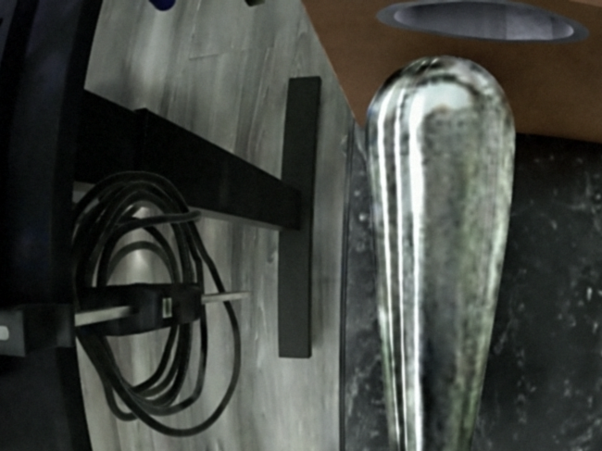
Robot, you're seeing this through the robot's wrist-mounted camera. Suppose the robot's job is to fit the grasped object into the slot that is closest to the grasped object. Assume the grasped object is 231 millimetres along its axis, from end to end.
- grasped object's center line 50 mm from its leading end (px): (432, 377)
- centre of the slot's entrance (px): (485, 21)
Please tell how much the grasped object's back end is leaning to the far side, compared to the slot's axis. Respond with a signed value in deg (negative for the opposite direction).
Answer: +4
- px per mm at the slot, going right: 6.6
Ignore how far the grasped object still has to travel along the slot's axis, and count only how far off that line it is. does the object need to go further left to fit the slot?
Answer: no
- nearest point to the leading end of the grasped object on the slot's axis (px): (486, 57)
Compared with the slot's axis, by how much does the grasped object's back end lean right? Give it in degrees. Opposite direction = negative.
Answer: -1
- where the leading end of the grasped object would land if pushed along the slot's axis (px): (445, 21)
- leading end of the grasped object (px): (445, 58)
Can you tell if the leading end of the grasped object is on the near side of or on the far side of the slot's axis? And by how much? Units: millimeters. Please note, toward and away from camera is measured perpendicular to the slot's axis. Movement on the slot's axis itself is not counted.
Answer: far side, 0.5 mm
